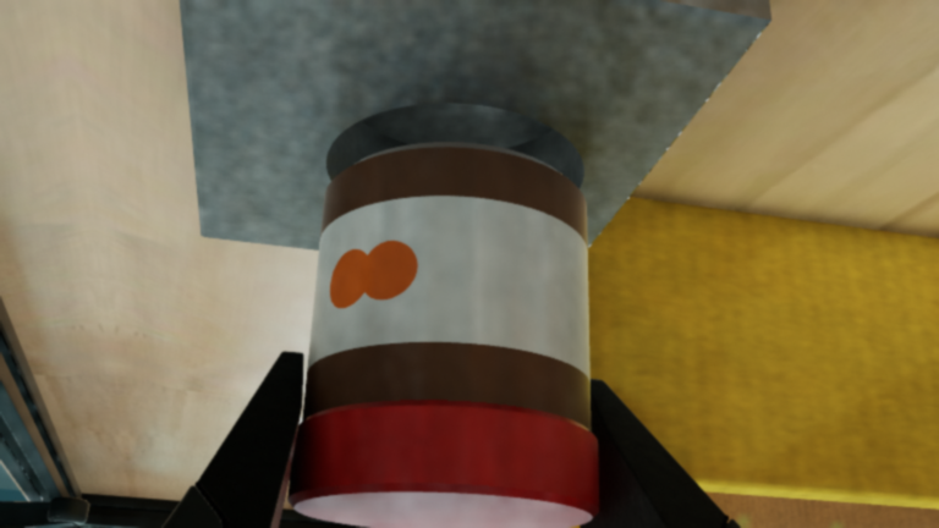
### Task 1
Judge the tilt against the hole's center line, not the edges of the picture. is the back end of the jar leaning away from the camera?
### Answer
yes
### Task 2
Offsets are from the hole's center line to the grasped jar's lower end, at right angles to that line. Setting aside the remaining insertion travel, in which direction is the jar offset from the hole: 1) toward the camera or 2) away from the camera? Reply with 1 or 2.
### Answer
1
